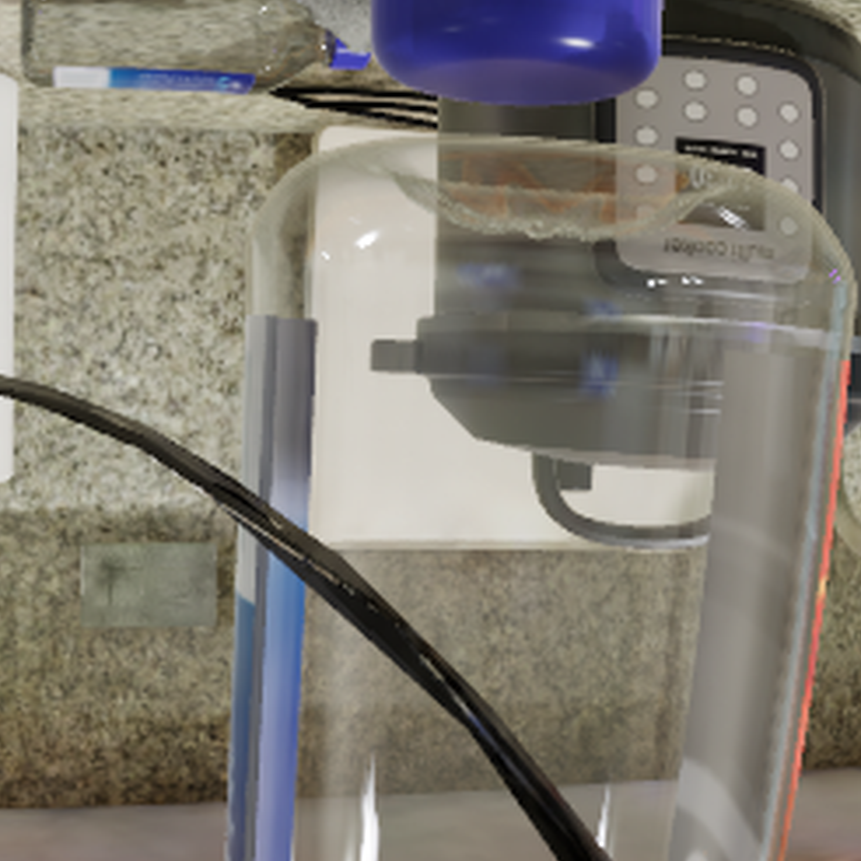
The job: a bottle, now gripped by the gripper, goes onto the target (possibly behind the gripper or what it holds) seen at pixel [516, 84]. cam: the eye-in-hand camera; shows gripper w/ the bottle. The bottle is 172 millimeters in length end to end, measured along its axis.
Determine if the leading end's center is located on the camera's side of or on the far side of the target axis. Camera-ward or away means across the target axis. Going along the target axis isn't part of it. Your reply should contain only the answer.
Far side
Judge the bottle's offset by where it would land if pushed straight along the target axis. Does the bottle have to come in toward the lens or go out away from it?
in
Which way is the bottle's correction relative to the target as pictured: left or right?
Left
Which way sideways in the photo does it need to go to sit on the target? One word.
left
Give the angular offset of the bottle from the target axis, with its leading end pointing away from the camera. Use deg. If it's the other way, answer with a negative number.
-2
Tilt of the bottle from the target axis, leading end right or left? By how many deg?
Right, 2 deg
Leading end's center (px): (547,168)
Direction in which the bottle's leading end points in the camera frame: [0.04, -0.97, -0.24]
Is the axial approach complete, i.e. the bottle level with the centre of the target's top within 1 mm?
No
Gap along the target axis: 8.3 mm
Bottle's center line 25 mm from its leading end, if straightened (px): (541,397)
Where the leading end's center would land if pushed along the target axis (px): (547,94)
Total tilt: 3 deg
